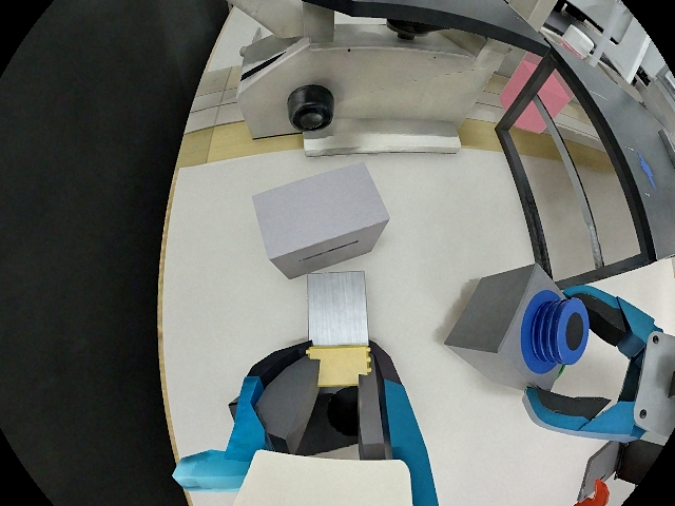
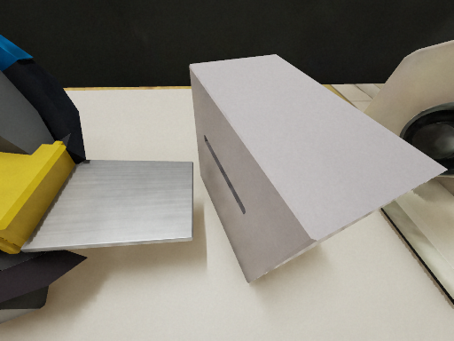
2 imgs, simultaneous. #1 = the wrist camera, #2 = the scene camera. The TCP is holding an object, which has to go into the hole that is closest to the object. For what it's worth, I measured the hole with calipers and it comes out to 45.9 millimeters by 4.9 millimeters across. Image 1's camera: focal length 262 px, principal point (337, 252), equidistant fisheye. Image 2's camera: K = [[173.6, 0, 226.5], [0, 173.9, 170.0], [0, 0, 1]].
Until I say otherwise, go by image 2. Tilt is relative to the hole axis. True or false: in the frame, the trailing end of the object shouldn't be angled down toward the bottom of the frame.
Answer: False
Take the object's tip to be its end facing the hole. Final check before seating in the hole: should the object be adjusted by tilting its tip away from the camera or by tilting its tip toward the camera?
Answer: It should be adjusted by tilting its tip 5° away from the camera.
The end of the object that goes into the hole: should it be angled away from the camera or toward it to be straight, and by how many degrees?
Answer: Away from the camera, 5°
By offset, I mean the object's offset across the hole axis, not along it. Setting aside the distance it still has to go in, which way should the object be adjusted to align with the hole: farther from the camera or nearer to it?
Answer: Nearer
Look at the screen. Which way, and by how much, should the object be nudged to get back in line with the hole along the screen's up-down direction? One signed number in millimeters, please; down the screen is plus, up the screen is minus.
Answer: -7 mm
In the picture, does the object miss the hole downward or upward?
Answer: It misses downward in the picture.
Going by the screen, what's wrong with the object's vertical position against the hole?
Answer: It's low
